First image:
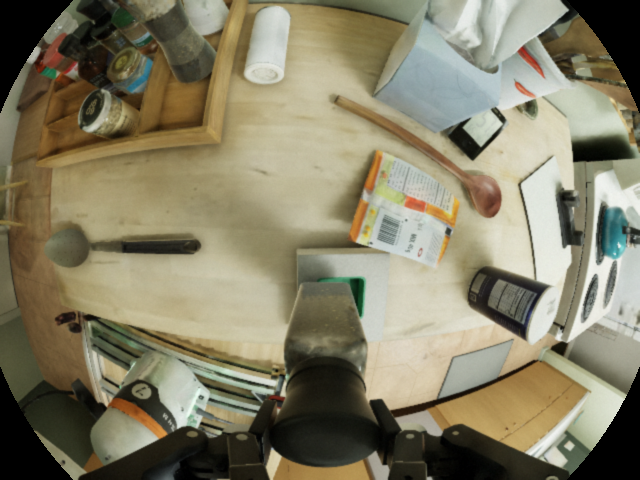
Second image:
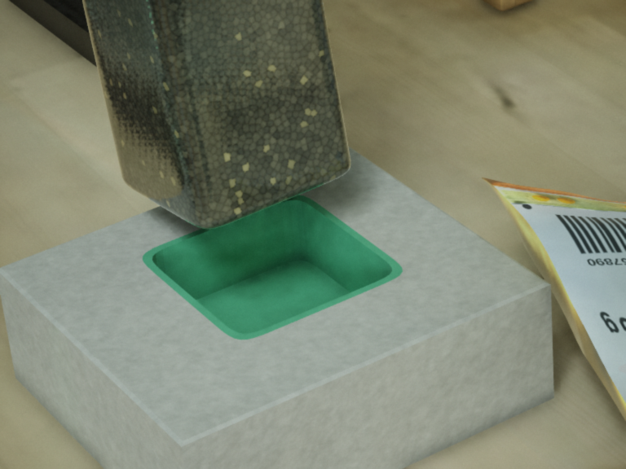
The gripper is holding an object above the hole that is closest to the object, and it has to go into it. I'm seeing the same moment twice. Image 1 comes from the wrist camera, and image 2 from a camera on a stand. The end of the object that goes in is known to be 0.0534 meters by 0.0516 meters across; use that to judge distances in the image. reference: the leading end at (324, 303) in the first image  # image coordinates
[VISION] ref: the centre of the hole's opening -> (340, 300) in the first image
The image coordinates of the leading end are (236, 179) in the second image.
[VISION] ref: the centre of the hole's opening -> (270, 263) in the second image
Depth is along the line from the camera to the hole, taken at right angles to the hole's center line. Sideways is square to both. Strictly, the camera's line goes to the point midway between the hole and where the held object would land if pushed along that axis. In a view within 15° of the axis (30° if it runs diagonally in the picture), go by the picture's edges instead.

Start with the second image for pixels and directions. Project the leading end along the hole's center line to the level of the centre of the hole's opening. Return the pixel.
(242, 228)

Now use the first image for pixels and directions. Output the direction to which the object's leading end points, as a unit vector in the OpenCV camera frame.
[0.02, -0.15, 0.99]

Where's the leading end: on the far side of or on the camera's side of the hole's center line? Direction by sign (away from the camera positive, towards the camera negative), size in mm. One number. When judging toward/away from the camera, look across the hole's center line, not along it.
-11.9

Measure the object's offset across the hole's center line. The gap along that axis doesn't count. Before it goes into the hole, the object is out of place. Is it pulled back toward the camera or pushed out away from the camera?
Pulled back

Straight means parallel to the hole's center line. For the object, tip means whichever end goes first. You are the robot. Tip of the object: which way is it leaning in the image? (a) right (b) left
a

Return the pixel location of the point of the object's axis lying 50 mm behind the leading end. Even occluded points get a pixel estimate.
(324, 326)

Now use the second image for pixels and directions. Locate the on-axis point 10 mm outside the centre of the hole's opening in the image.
(267, 233)

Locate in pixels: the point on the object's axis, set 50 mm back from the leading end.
(204, 18)

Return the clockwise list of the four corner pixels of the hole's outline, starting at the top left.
(144, 256), (297, 195), (400, 271), (241, 338)

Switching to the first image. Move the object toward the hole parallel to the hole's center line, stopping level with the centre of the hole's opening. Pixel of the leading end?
(322, 298)

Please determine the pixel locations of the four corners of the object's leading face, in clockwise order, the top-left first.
(300, 281), (349, 281), (347, 323), (301, 323)

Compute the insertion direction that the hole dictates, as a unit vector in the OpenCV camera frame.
[-0.12, -0.13, 0.98]

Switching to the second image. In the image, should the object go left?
No

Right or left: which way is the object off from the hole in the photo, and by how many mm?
Left, 7.0 mm
